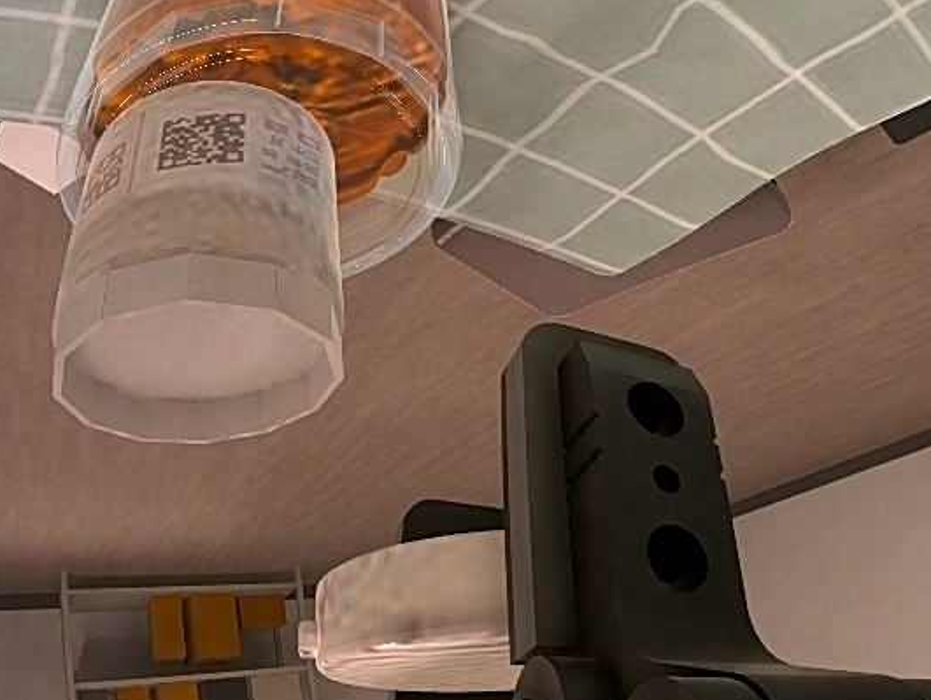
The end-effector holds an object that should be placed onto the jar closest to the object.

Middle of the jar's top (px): (196, 384)
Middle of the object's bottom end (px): (514, 591)
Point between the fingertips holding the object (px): (514, 461)
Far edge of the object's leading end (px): (484, 630)
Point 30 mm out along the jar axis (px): (201, 570)
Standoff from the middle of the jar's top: 40.3 mm
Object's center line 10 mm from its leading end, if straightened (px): (526, 662)
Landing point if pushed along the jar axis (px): (474, 335)
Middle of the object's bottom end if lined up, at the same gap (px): (207, 640)
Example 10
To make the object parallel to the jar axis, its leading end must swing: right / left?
Left
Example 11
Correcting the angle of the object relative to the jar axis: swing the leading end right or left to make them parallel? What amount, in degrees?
Left, 7 degrees
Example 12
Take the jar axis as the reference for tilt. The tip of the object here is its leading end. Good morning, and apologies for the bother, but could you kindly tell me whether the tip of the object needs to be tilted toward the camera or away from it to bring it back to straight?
Toward
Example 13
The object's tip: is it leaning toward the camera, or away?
away
